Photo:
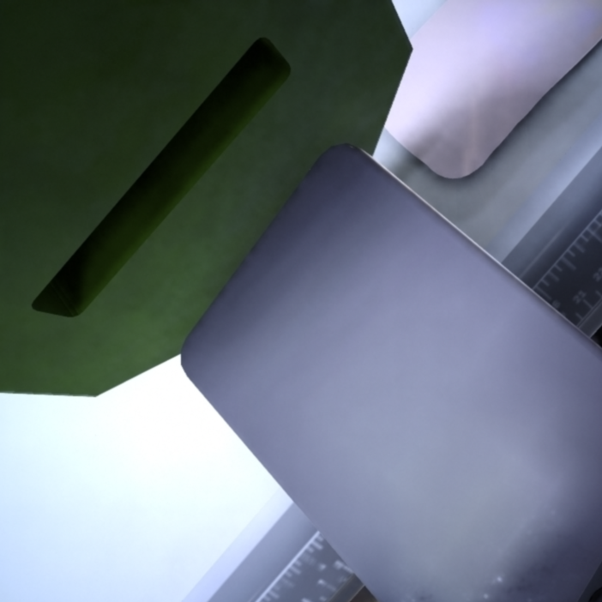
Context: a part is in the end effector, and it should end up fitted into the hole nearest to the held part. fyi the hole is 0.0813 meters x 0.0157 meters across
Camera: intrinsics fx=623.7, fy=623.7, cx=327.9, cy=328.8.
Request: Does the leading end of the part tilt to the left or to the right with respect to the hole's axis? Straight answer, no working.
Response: left

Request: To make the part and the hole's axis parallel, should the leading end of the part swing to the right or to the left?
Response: right

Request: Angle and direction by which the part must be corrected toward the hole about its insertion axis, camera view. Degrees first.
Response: 7° clockwise

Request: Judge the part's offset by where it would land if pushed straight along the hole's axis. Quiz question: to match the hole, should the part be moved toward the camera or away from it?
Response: Toward it

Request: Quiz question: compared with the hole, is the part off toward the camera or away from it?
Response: Away from it

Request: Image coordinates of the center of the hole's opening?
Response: (160, 189)

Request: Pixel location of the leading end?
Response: (258, 253)

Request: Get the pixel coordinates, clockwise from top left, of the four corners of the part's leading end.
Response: (327, 140), (347, 153), (201, 348), (174, 348)

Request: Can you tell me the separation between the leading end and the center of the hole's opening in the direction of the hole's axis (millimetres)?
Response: 9.9 mm

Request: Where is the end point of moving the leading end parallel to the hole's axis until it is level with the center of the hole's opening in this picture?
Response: (238, 230)

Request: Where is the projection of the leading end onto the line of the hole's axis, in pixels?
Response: (184, 216)
